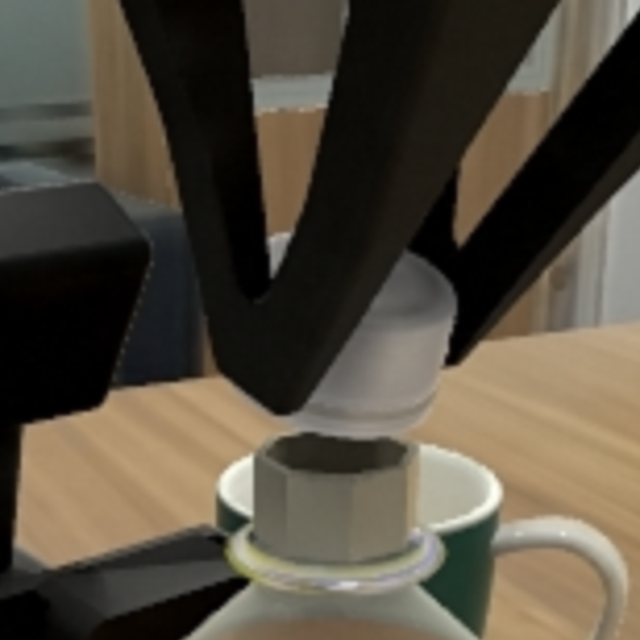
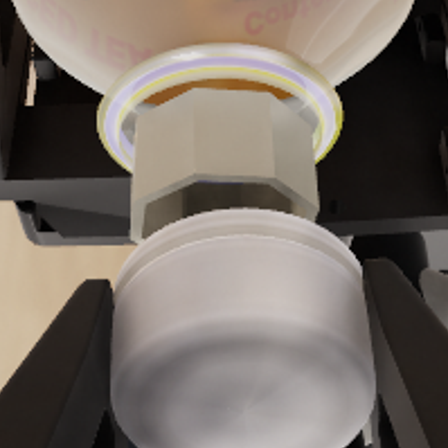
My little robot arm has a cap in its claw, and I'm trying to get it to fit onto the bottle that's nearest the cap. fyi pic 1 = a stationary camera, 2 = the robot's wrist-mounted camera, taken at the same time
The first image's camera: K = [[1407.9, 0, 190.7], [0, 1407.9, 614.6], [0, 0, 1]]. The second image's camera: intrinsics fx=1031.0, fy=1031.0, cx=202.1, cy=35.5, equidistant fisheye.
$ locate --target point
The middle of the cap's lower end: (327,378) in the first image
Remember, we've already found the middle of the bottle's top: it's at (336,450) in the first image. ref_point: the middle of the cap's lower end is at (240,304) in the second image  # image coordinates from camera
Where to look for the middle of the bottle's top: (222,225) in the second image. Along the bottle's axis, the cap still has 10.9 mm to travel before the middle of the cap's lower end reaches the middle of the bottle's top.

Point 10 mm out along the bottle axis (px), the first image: (338,383)
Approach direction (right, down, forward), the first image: [0.03, 0.91, 0.42]
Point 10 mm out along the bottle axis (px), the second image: (224,297)
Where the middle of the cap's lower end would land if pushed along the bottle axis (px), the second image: (237,225)
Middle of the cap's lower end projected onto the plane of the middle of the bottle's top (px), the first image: (326,453)
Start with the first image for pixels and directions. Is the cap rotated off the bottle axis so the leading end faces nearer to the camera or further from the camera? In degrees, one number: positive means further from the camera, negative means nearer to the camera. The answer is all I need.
+14
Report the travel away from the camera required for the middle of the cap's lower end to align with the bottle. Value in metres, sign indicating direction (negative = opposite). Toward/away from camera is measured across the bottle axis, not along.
+0.001
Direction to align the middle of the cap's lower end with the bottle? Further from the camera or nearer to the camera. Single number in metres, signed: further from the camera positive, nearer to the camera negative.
+0.001
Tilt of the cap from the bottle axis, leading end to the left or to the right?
Left
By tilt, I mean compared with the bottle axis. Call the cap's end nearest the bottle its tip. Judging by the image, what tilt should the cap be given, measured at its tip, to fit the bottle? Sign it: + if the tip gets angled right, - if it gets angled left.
12°
